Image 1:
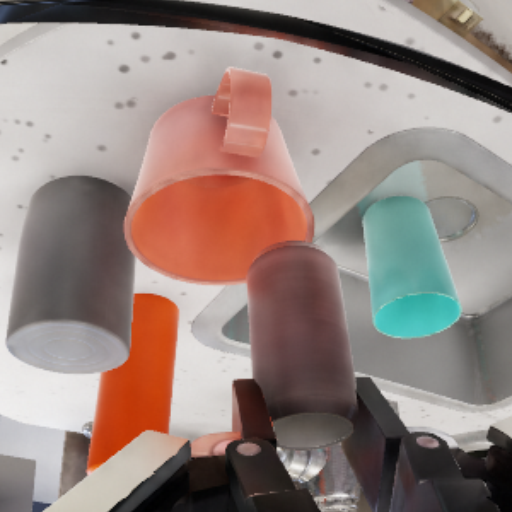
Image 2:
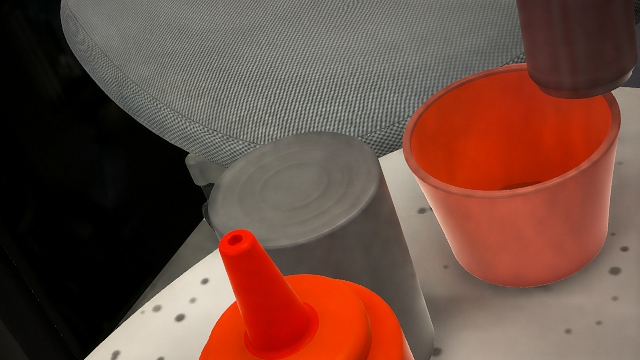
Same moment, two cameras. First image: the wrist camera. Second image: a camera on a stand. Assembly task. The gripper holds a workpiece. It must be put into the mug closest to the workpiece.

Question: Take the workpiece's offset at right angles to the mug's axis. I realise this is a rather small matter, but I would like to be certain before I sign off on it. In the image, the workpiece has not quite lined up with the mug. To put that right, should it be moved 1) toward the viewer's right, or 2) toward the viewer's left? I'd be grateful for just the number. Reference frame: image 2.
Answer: 2

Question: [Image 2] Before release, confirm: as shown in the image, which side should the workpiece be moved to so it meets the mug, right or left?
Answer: Left

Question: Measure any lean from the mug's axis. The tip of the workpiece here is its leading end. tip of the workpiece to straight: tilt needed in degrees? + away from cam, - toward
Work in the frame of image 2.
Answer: +5°
